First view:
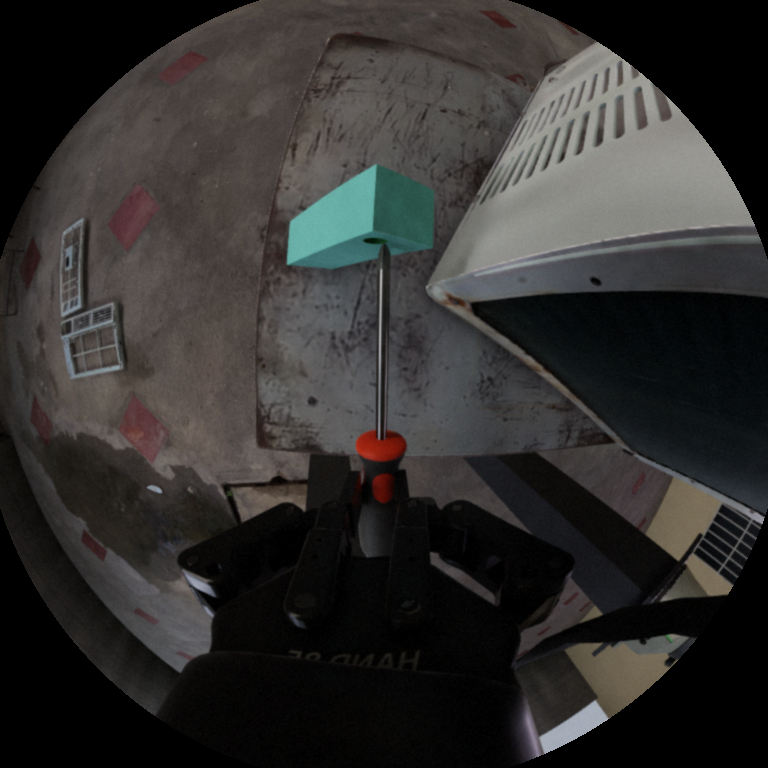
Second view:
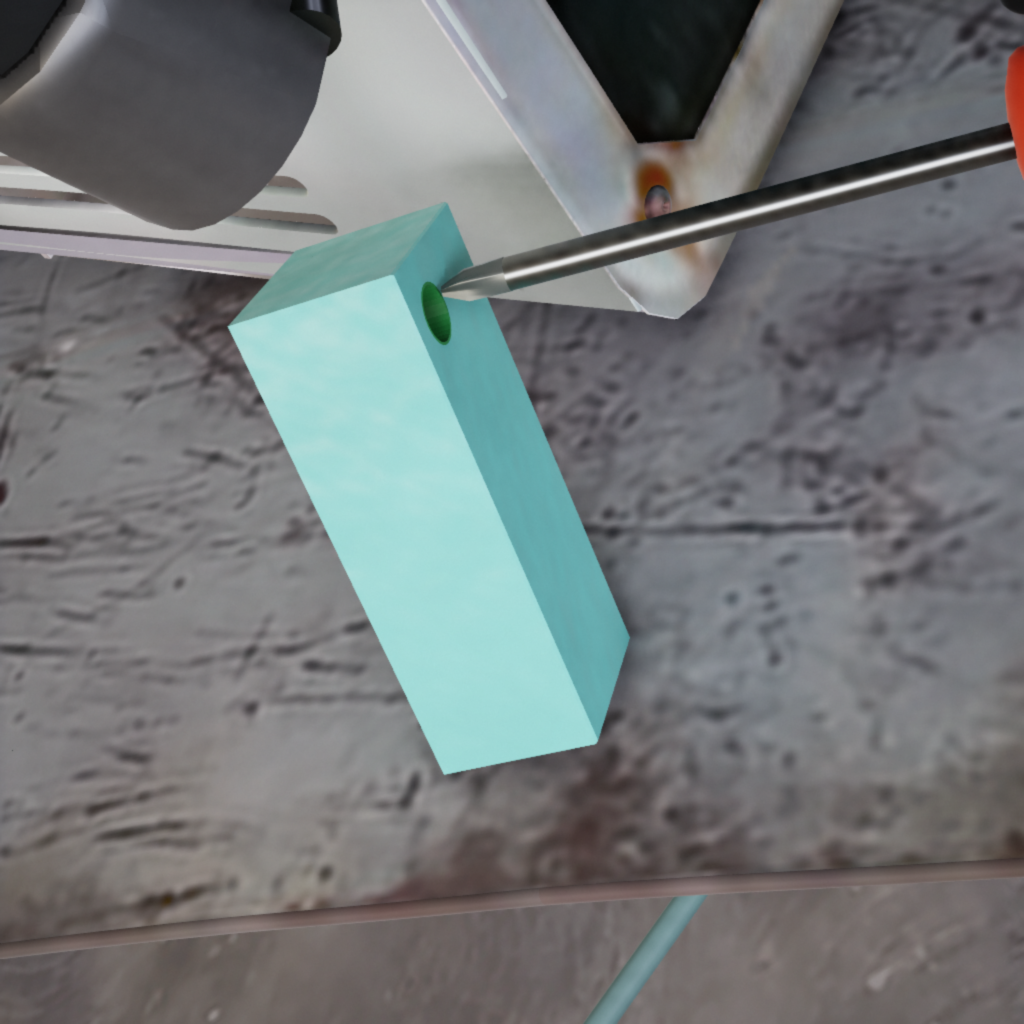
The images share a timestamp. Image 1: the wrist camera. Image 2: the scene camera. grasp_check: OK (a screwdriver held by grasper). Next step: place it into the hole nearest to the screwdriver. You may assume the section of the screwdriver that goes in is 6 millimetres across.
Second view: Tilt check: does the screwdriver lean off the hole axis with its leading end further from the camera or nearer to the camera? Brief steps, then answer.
If it were straight, the screwdriver would be seen about 69° from end-on
It's seen about 75° from end-on
Its rear end leans 75 - 69 = 6° further from the camera, so its leading end points nearer to the camera
So: Nearer
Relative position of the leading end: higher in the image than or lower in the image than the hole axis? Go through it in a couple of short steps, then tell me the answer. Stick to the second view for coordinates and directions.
Leading end at (442, 291), hole at (436, 313)
Gap along the axis ≈ 1.1 mm
Pushed straight in, it lands at (436, 293)
Its miss has a component of 19.3 px toward the top of the picture
Scale that way ≈ 5.89 px/mm
Offset = 19.3 / 5.89 = 3.3 mm
So: Higher
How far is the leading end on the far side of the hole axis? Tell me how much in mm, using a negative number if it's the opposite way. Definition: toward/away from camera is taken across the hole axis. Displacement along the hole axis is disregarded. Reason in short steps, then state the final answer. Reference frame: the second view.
The second view: leading end at (442, 291), hole at (436, 313)
The first view: leading end at (384, 243), hole at (375, 241)
Let g be the gap along the axis, d the offset away from the second view's camera, and s the offset downward in the second view
s ≈ -3.3 mm
In the second view it looks 2.0 mm out along the axis: 0.93 g + 0.37 d = 2.0
In the first view it looks 4.2 mm across the axis (right is positive): 0.59 d - 0.81 s = 4.2
Solving: g = 1.1 mm, d = 2.6 mm
So: +2.6
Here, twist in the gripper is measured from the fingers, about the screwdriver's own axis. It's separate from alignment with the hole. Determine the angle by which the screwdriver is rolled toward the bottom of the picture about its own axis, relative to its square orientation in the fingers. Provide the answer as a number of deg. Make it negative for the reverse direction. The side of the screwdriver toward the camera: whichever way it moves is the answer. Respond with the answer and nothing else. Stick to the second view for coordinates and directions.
-29
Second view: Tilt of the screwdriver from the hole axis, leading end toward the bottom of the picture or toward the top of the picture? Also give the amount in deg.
Up, 2 degrees
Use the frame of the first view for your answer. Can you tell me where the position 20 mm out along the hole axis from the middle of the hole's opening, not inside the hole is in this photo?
(373, 284)
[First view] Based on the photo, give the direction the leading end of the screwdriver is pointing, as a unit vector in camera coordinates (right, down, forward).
[0.02, -0.94, -0.35]
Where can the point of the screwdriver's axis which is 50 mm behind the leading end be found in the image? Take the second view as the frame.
(725, 216)
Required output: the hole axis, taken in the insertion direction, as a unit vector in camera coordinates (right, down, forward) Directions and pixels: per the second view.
[-0.90, 0.23, 0.36]
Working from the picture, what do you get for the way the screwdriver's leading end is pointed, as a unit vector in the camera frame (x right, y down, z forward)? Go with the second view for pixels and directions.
[-0.94, 0.22, 0.26]
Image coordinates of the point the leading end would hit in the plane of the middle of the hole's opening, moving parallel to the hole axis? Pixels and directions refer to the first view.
(384, 241)
